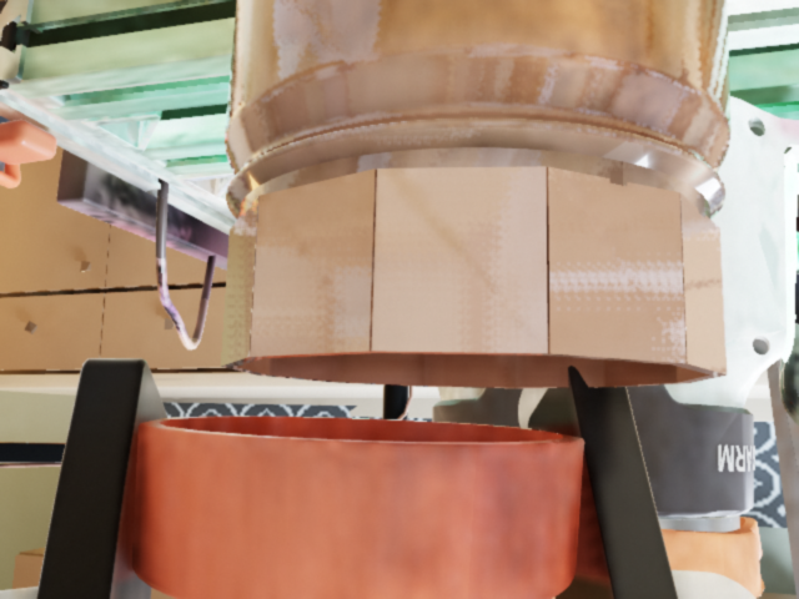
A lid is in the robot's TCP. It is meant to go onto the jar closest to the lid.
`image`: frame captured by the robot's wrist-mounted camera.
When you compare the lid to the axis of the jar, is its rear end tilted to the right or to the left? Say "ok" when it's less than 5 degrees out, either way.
ok

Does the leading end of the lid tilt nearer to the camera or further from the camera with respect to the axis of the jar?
nearer

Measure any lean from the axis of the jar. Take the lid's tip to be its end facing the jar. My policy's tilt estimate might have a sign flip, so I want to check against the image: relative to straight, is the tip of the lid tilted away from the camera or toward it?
The tip is tilted toward the camera.

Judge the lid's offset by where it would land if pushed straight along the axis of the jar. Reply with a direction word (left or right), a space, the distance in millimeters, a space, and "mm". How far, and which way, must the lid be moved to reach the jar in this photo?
right 11.8 mm

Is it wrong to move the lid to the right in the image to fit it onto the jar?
No

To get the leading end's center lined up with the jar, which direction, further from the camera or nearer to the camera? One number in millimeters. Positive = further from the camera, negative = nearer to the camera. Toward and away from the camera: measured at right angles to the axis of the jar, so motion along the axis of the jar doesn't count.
-21.0

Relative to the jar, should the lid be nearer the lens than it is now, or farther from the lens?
Nearer
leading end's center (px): (363, 426)
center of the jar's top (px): (465, 375)
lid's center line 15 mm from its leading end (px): (358, 542)
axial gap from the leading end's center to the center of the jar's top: 5.6 mm
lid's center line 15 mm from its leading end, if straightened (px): (359, 544)
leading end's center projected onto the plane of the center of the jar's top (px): (364, 383)
